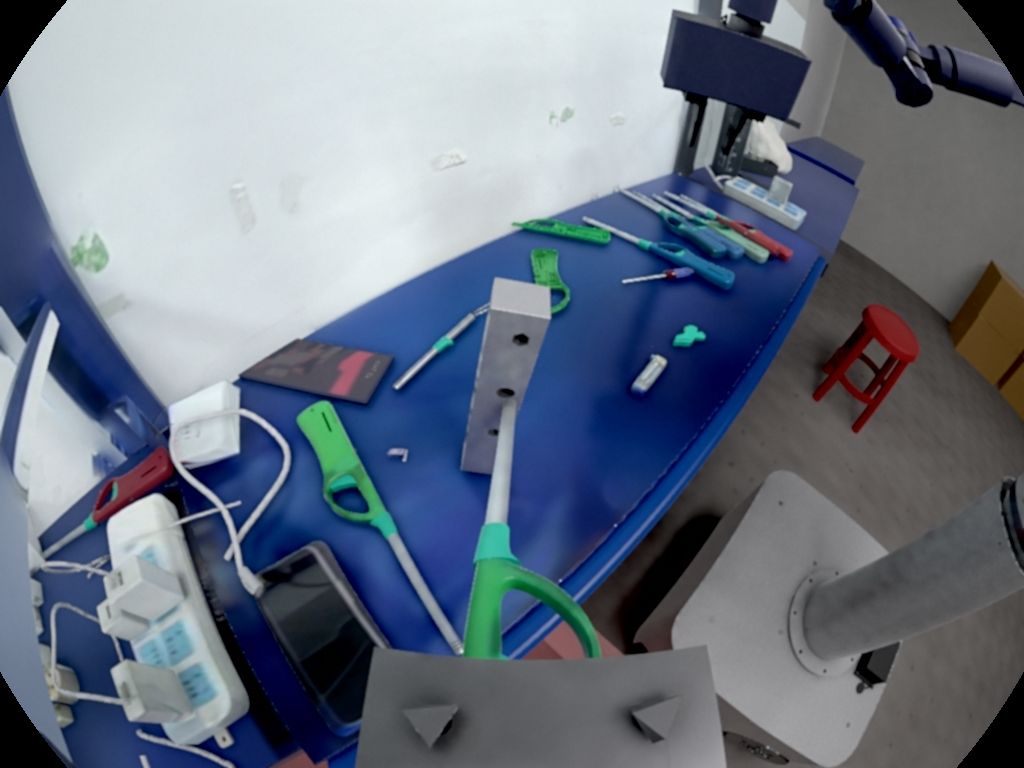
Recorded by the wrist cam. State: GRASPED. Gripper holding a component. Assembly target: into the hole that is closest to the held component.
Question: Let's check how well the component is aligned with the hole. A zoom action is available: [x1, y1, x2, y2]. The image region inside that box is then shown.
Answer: [470, 350, 570, 450]
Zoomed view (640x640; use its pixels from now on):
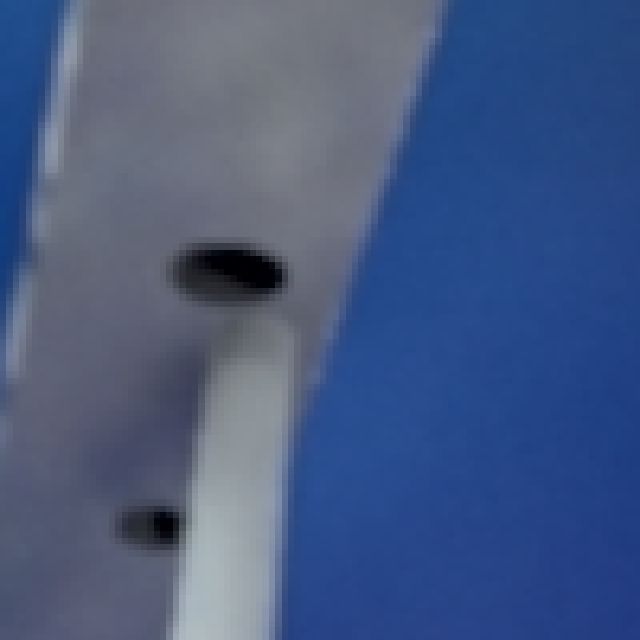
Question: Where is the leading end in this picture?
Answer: (255, 336)
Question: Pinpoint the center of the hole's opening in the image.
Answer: (229, 274)
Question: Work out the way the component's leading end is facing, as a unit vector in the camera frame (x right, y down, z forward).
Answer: [0.02, -0.45, 0.89]
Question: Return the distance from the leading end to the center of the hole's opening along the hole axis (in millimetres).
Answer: 6.1 mm
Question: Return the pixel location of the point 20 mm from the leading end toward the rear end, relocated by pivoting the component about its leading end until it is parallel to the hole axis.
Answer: (245, 506)
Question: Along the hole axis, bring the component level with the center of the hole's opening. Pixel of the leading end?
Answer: (258, 288)
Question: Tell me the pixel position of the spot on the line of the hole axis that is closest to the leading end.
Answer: (225, 323)
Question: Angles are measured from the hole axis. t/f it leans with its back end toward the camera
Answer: true
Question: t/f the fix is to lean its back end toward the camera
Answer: false
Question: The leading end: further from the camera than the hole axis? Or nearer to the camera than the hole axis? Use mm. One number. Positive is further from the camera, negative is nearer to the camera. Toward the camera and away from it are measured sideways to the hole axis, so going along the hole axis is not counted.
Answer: 1.8
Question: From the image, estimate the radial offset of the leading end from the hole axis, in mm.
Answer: 3.5 mm
